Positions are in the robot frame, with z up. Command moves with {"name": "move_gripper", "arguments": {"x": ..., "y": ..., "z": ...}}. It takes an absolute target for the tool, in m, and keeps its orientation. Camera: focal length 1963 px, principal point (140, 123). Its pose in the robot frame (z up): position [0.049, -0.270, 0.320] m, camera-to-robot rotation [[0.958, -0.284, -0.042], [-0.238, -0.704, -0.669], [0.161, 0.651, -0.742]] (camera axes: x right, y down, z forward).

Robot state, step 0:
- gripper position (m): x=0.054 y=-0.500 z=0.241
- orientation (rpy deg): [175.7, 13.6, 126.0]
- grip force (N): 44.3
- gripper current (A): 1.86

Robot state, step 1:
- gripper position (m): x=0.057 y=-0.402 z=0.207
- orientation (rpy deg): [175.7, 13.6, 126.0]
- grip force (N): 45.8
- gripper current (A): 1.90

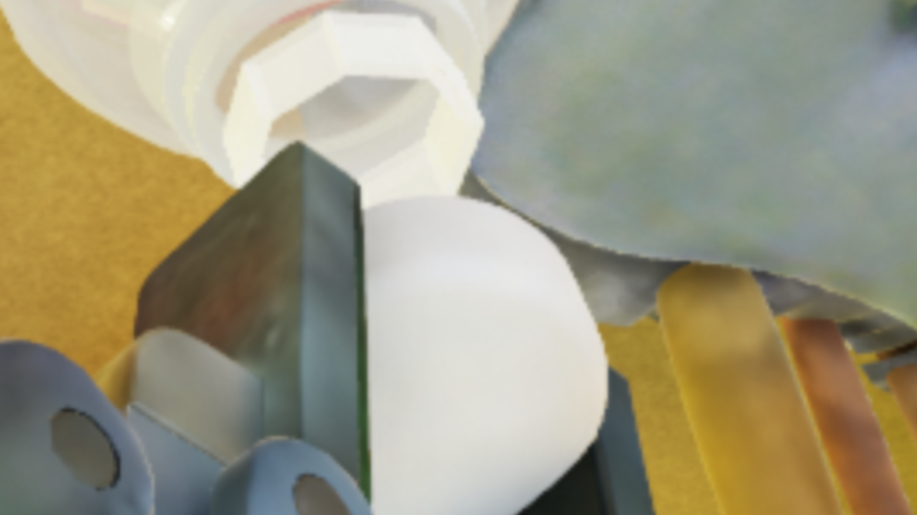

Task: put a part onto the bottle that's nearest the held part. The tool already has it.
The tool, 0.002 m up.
{"name": "move_gripper", "arguments": {"x": 0.057, "y": -0.402, "z": 0.209}}

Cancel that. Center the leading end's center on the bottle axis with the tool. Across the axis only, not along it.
{"name": "move_gripper", "arguments": {"x": 0.058, "y": -0.398, "z": 0.207}}

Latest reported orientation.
[175.7, 13.6, 126.0]

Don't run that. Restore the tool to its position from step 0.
{"name": "move_gripper", "arguments": {"x": 0.054, "y": -0.500, "z": 0.241}}
